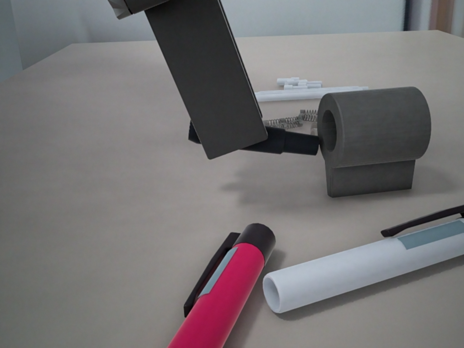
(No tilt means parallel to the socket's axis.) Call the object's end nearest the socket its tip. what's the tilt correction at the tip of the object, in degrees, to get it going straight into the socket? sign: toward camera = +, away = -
-3°

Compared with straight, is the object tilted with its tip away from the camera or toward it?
It's tilted with its tip toward the camera.

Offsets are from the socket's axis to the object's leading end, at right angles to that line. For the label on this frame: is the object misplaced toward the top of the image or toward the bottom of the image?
Bottom

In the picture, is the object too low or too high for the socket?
It's too low in the picture.

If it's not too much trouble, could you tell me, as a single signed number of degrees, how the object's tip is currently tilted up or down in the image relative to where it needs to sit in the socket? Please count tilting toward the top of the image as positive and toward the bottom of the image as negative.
-13°

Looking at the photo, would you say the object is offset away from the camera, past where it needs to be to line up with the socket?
Yes
